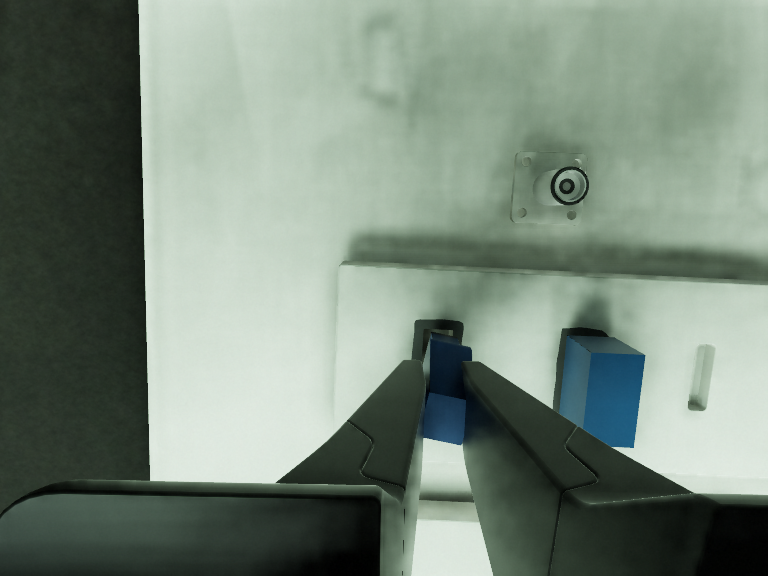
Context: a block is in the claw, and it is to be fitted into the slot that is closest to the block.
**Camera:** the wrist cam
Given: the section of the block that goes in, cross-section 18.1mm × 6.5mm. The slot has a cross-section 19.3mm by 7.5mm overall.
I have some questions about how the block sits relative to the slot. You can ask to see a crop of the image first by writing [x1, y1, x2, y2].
[370, 320, 530, 480]
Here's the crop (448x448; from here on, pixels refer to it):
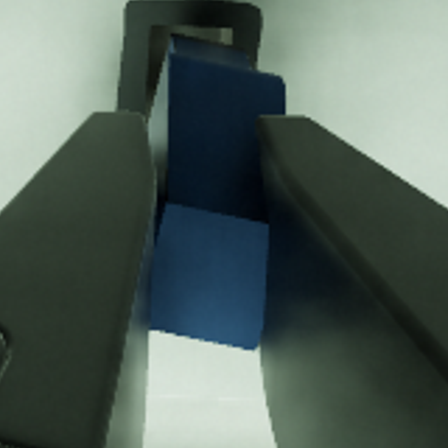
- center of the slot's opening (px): (184, 131)
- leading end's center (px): (182, 136)
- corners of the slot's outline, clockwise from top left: (149, 23), (235, 27), (219, 238), (135, 233)
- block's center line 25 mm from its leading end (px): (210, 272)
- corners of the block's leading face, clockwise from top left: (171, 32), (244, 47), (194, 237), (123, 222)
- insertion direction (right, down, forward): [0.01, -0.15, 0.99]
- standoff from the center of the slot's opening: 1 mm
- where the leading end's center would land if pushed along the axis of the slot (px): (181, 132)

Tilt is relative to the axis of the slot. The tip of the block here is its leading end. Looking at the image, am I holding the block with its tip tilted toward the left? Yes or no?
No

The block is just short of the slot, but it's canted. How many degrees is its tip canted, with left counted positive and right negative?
-2°

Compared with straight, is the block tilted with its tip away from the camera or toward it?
It's tilted with its tip toward the camera.

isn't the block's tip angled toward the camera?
yes

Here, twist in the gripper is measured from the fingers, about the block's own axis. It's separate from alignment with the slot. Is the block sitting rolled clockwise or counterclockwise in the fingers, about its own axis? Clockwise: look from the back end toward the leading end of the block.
clockwise

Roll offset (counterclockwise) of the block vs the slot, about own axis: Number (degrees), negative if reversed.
-9

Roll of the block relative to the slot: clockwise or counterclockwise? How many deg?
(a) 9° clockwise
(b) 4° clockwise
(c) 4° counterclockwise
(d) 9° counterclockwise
a
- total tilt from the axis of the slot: 5°
